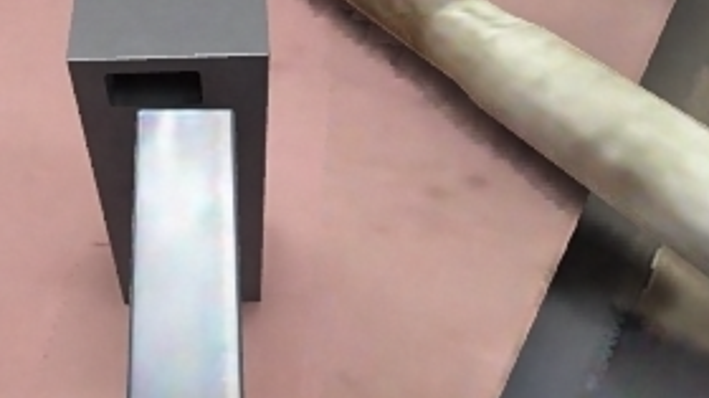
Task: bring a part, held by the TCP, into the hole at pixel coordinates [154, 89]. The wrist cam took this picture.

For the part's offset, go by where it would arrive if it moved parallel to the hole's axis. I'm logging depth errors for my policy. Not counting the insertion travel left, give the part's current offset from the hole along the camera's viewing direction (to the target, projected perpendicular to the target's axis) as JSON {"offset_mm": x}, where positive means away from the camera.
{"offset_mm": -4.5}

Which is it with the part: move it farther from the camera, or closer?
Move it farther from the camera, 4.5 mm.

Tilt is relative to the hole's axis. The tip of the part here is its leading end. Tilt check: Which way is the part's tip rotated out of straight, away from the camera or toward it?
The tip is rotated 6° toward the camera.

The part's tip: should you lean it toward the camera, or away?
away

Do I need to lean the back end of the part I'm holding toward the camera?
Yes.

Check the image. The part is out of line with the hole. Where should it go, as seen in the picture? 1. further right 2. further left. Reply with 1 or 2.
2

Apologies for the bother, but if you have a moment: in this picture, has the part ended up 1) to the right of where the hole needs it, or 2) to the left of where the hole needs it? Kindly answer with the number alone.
1

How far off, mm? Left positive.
-7.0 mm
